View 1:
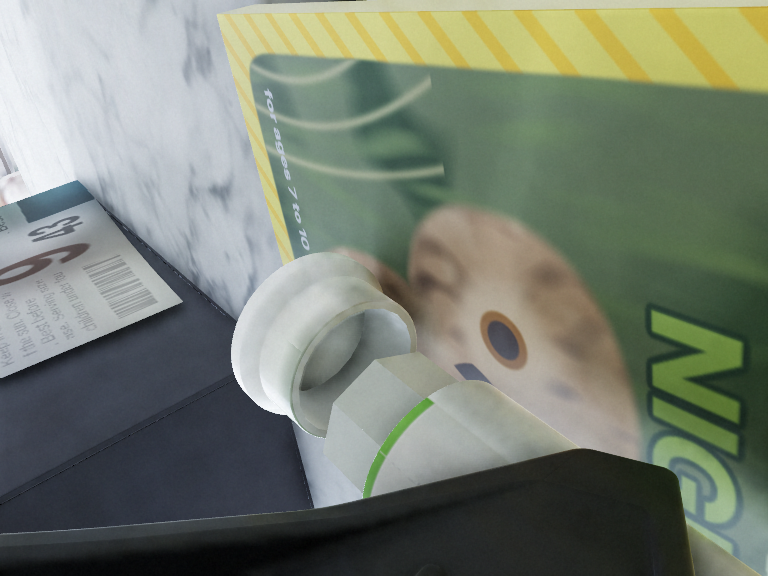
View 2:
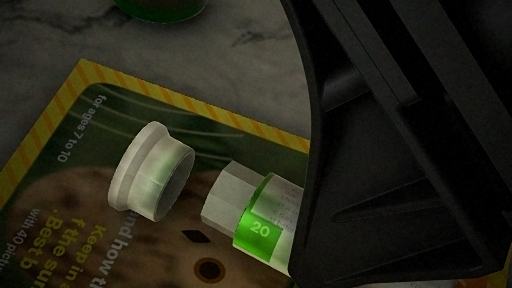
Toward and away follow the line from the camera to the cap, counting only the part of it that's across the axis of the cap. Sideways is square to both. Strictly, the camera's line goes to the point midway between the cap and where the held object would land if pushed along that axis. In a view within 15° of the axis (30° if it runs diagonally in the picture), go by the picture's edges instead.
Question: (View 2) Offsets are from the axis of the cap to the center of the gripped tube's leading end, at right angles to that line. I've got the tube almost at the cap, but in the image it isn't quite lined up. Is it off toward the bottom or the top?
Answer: top
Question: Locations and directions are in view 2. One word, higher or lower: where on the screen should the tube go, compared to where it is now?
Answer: lower
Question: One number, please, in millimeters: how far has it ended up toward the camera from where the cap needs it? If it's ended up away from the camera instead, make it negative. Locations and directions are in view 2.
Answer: +2.4 mm
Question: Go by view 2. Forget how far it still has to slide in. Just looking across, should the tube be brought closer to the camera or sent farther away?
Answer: farther away
